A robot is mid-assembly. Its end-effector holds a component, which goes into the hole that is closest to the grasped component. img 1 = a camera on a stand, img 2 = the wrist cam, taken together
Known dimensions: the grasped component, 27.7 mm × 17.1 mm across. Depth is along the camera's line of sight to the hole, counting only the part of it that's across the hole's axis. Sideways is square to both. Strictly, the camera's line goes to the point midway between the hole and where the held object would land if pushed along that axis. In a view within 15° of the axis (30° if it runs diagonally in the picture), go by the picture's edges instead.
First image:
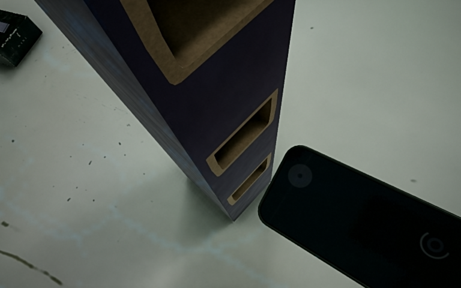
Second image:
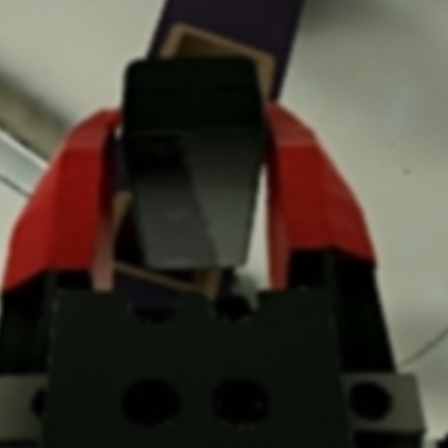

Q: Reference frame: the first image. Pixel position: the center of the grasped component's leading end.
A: [277, 180]

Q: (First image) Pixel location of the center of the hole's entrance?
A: [245, 136]

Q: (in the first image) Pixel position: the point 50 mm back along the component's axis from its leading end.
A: [440, 268]

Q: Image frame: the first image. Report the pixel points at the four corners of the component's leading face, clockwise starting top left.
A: [290, 143], [297, 152], [266, 211], [253, 212]

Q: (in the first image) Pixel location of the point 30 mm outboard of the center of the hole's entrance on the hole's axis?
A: [307, 186]

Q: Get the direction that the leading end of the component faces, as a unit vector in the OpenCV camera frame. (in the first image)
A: [-0.81, -0.42, 0.40]

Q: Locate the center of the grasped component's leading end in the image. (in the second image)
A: [194, 240]

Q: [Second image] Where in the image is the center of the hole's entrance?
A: [163, 243]

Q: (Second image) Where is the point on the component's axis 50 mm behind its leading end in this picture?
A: [193, 171]

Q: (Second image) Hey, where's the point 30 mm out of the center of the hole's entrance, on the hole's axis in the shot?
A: [182, 201]

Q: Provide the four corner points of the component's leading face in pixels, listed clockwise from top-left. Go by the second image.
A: [149, 213], [238, 210], [241, 268], [150, 271]

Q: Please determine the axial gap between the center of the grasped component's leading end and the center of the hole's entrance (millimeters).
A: 21 mm

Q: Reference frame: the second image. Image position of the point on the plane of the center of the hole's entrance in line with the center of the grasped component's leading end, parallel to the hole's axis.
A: [180, 268]

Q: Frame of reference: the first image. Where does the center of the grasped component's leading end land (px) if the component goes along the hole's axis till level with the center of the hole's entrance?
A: [232, 142]

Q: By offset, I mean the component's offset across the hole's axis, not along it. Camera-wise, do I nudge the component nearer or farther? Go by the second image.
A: farther

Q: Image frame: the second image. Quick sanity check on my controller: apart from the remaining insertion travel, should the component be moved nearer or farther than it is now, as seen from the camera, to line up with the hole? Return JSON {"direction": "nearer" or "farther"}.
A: {"direction": "farther"}

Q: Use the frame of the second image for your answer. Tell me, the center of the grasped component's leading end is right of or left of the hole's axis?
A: Right

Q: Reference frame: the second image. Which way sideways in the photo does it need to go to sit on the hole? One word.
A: left

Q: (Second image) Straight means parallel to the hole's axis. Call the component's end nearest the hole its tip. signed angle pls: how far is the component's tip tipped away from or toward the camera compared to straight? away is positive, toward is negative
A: +9°

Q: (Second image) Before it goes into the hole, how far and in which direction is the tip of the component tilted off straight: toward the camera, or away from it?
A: 9° away from the camera

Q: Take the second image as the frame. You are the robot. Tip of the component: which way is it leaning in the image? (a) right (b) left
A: a

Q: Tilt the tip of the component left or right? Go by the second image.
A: Left

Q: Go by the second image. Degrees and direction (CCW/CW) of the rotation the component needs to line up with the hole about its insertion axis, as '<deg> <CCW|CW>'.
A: 17 CW

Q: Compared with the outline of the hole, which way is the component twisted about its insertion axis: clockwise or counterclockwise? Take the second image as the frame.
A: It's twisted counterclockwise.
